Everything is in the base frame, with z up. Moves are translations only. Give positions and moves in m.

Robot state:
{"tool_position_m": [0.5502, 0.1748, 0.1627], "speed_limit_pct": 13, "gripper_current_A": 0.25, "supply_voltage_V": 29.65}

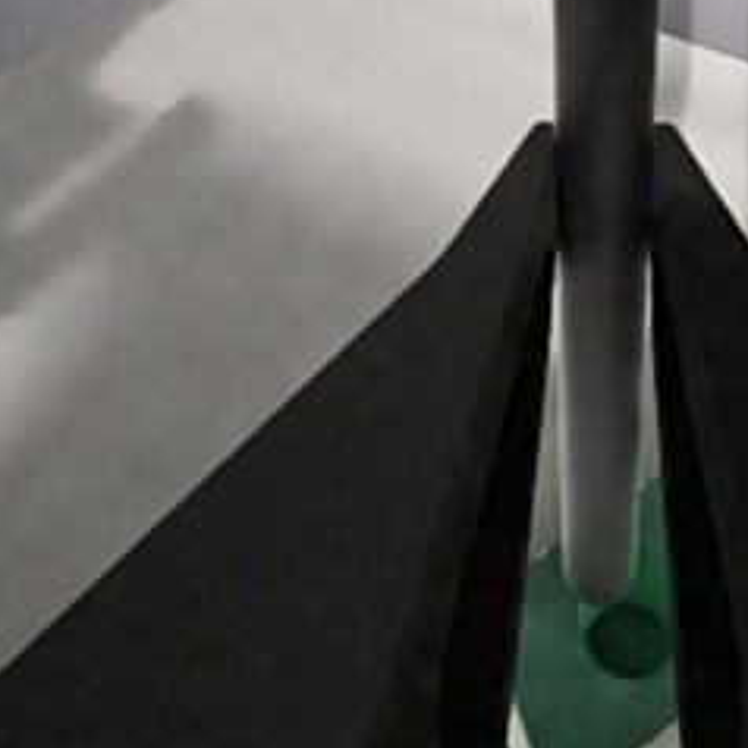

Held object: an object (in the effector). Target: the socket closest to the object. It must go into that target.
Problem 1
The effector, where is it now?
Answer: [0.5502, 0.1748, 0.1627]
